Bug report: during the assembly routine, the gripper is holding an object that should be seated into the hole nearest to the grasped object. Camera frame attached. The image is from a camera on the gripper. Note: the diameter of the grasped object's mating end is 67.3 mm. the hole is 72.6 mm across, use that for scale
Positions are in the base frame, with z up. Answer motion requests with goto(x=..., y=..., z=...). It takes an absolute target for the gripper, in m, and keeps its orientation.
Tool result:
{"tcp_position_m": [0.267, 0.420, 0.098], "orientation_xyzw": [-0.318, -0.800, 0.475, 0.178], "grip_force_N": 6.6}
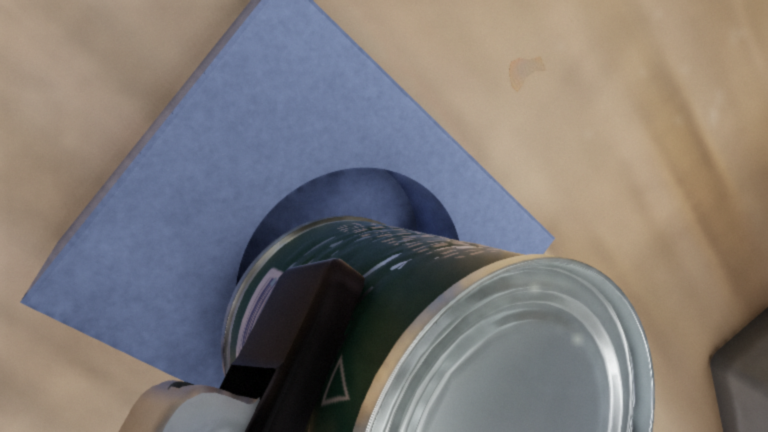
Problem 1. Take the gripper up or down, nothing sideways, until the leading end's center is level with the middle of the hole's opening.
goto(x=0.267, y=0.420, z=0.090)
